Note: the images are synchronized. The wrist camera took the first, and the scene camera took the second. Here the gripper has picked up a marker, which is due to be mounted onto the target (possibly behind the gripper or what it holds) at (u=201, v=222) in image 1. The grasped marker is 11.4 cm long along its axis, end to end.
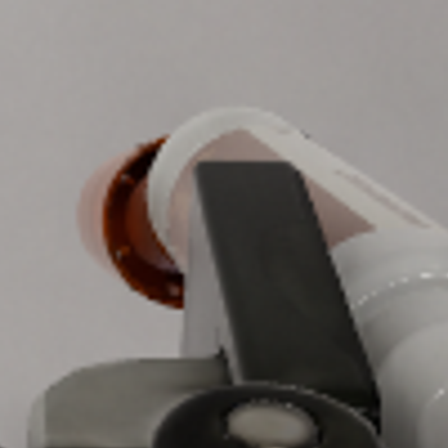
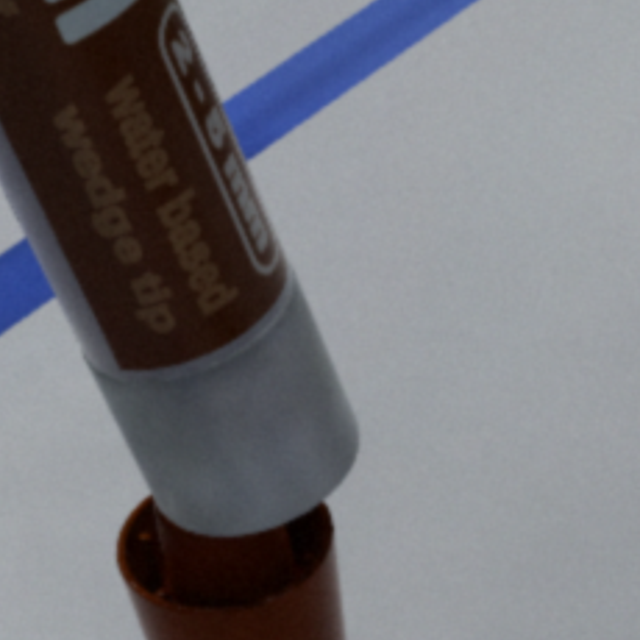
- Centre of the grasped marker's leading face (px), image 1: (234, 193)
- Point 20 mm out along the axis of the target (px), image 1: (252, 227)
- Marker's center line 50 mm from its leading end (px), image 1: (320, 277)
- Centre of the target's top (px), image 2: (211, 488)
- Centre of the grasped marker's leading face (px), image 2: (255, 461)
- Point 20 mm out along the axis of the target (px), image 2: (163, 291)
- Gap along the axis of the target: 0.002 m
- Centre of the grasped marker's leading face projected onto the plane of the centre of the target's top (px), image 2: (260, 481)
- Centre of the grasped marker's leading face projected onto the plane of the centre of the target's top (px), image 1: (229, 193)
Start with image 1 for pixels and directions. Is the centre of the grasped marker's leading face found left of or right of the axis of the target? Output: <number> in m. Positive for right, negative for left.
0.003
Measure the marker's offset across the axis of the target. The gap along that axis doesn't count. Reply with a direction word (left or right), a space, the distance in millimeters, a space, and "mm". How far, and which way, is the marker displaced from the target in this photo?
right 3 mm
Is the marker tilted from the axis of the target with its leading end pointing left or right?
Right
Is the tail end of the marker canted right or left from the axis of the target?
Left
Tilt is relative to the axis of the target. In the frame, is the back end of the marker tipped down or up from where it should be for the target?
down
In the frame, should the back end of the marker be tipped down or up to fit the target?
up
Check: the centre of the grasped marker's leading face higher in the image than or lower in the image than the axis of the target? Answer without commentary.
Higher
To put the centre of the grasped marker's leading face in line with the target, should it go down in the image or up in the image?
Down
